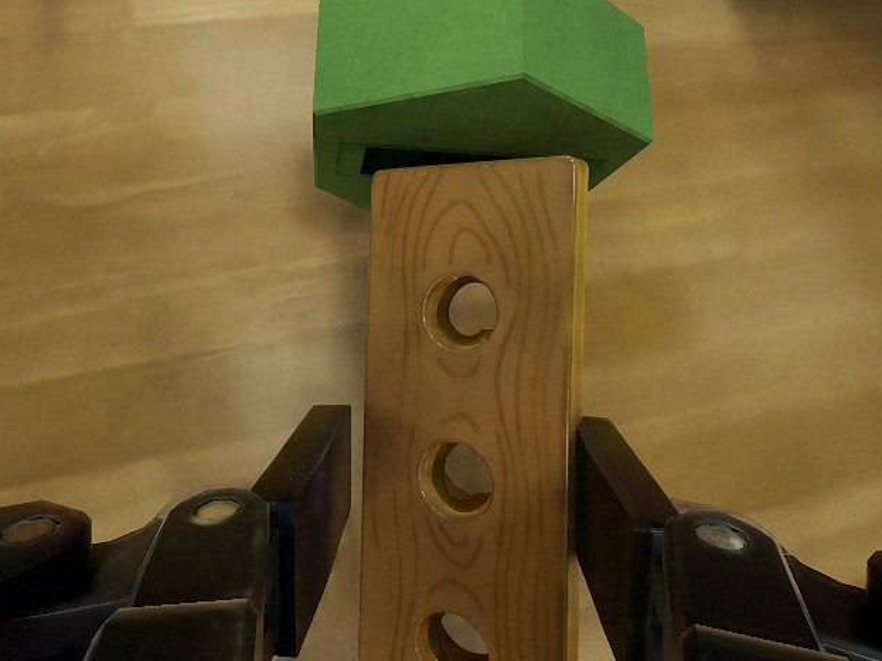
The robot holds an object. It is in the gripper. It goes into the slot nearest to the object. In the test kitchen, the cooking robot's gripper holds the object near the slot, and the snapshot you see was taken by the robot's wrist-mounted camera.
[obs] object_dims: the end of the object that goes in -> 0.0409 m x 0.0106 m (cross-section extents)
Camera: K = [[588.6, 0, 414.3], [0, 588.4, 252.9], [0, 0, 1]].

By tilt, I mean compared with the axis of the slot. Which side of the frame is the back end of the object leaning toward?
Left
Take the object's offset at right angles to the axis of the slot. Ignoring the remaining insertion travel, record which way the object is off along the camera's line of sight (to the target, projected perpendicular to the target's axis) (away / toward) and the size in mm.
Toward, 19.6 mm
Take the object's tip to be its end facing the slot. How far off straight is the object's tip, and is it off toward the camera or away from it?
13°, toward the camera
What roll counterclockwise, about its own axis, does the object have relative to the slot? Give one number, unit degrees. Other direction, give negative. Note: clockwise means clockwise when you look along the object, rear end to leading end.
36
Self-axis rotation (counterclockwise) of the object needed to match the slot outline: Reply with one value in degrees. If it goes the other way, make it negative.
-36
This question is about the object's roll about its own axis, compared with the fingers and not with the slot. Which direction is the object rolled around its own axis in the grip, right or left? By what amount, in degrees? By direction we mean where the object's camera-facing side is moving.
left, 24°
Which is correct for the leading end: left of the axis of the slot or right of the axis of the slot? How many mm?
right, 1.6 mm
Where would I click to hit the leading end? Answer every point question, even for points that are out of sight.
(474, 160)
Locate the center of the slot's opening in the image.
(466, 167)
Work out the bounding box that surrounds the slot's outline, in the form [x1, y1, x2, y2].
[360, 144, 580, 187]
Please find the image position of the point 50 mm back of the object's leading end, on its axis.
(468, 426)
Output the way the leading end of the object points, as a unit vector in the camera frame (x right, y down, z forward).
[0.02, -1.00, 0.02]
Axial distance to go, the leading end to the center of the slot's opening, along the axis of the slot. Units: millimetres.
6.6 mm
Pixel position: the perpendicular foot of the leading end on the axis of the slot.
(466, 195)
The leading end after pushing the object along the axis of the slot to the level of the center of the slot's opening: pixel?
(473, 128)
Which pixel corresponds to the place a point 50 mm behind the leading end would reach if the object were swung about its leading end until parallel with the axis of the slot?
(476, 436)
